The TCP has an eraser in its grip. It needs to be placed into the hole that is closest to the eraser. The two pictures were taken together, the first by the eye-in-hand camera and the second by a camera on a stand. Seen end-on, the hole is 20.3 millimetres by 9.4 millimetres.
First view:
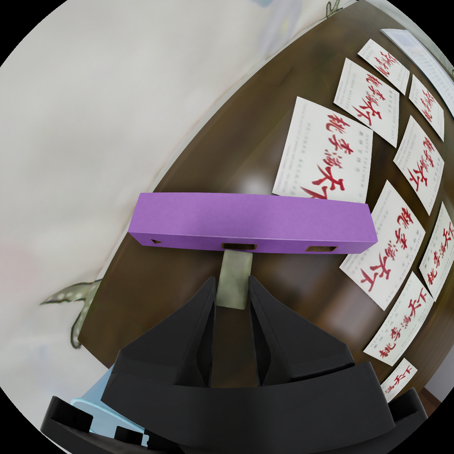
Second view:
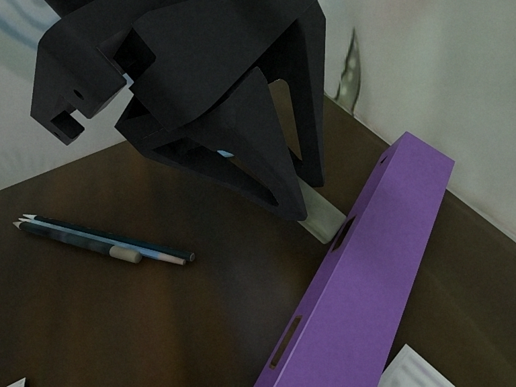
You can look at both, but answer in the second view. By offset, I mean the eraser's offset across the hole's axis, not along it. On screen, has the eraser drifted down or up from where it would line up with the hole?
Down
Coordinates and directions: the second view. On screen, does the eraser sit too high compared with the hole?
No
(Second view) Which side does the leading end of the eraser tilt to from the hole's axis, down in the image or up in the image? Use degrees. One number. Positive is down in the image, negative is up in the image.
5.5
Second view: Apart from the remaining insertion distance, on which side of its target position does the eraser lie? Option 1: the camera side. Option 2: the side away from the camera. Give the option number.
2
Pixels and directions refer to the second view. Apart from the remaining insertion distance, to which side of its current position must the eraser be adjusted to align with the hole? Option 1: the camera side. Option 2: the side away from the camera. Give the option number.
1
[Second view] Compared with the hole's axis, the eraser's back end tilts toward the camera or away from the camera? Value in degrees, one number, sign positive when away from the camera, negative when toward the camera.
2.2
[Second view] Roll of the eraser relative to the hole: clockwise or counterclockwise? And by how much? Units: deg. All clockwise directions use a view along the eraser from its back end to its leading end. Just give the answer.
Counterclockwise, 0.5 deg
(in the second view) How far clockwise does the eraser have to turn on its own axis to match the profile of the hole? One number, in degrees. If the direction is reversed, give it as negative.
0.5
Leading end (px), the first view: [238, 252]
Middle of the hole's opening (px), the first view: [239, 246]
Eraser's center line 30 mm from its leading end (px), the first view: [231, 297]
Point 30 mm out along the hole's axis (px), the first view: [236, 292]
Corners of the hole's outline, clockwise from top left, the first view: [223, 243], [255, 244], [254, 249], [223, 248]
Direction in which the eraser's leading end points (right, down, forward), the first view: [0.17, -0.87, 0.46]
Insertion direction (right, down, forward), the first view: [0.06, -0.89, 0.45]
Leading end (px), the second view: [336, 231]
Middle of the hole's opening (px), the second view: [343, 233]
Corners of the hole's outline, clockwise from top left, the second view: [347, 221], [356, 215], [339, 246], [331, 251]
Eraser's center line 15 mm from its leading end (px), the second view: [313, 212]
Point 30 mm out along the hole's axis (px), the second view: [294, 199]
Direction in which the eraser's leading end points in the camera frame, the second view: [0.75, 0.65, -0.15]
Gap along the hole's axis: 3 mm
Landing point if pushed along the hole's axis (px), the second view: [341, 234]
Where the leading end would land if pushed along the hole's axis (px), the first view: [239, 247]
